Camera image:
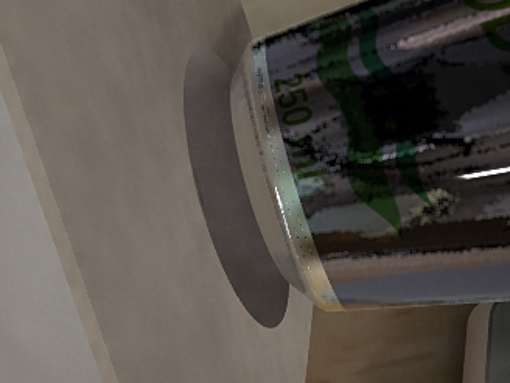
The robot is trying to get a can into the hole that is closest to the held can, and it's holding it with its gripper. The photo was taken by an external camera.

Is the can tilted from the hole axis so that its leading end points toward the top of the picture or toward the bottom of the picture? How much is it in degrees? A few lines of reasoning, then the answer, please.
Leading end at (268, 173)
30 mm back along its center line: (448, 133)
If it were straight, that would be at (448, 133)
The difference has a component of 0.2 px toward the top of the picture
At about 6.04 px/mm, that's 0.2 / 6.04 = 0.0 mm
Its tail end leans asin(0.0 / 30) = 0° that way
Answer: 0°

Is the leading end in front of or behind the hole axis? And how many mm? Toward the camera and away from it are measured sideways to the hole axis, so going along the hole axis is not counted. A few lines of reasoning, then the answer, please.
Leading end at (268, 173), hole at (245, 178)
Gap along the axis ≈ 3.7 mm
Pushed straight in, it lands at (250, 177)
Its miss has a component of 5.7 px away from the viewer
Scale that way ≈ 1.26 px/mm
Offset = 5.7 / 1.26 = 4.5 mm
Answer: 4.5 mm behind

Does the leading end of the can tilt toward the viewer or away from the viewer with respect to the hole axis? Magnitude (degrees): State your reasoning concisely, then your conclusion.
If it were straight, the can would be seen about 78° from end-on
It's seen about 80° from end-on
Its tail end leans 80 - 78 = 2° away from the viewer, so its leading end points toward the viewer
Answer: 2° toward

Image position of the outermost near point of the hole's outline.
(196, 189)

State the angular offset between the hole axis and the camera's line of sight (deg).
75
